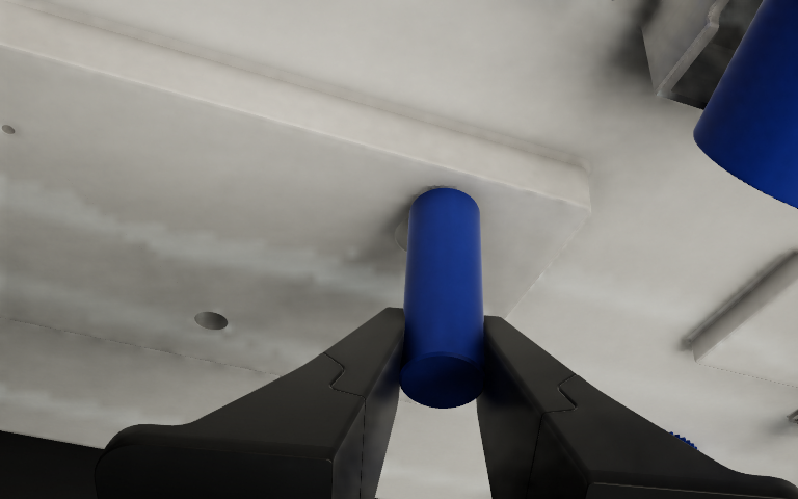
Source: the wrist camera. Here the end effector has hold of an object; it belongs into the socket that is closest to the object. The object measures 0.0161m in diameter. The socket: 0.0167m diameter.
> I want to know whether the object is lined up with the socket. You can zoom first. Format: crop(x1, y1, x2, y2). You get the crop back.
crop(250, 100, 630, 480)
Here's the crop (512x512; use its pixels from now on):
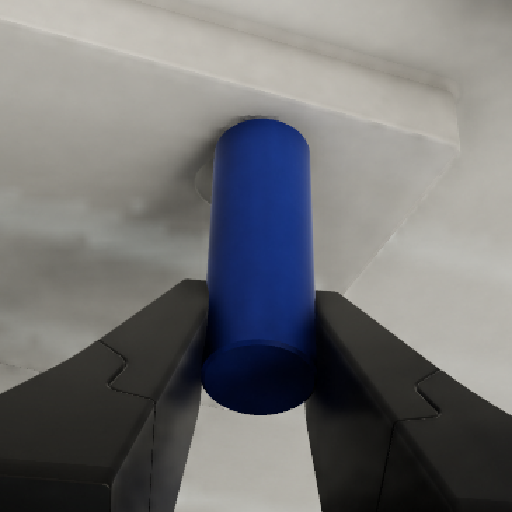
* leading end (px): (262, 154)
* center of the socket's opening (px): (243, 184)
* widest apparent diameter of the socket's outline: 95 px
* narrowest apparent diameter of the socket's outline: 59 px
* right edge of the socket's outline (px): (290, 185)
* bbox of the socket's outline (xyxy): [195, 153, 290, 213]
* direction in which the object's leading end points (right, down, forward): [0.05, -0.66, 0.75]
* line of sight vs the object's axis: 39 deg
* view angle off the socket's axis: 51 deg
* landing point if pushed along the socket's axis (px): (262, 144)
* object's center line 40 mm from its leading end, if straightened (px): (257, 361)
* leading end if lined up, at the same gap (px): (242, 194)

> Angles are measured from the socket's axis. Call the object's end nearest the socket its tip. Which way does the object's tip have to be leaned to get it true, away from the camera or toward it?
Toward

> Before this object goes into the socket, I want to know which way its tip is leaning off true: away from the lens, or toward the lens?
Away from the lens

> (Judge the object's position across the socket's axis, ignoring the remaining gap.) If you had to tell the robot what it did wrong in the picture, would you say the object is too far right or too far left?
I'd say it's too far right.

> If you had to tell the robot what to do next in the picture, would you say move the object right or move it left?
I'd say move it left.

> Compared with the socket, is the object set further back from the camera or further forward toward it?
Further forward

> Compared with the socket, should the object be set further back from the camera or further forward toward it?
Further back
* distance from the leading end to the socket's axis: 11 mm
